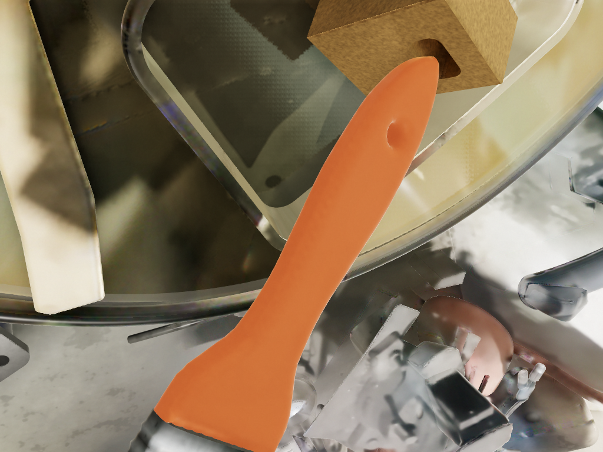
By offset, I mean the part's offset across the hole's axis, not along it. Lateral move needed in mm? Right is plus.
2 mm
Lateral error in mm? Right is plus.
-2 mm
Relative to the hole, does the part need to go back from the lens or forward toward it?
Back from the lens, 3 mm.
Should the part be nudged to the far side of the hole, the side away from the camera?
Yes
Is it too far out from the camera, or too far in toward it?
Too far in toward the camera, 3 mm.
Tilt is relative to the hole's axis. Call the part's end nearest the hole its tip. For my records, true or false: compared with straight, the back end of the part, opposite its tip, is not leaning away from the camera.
True
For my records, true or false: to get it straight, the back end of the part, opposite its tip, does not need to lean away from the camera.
False
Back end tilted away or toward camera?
toward
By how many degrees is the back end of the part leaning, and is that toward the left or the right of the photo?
12°, toward the left.
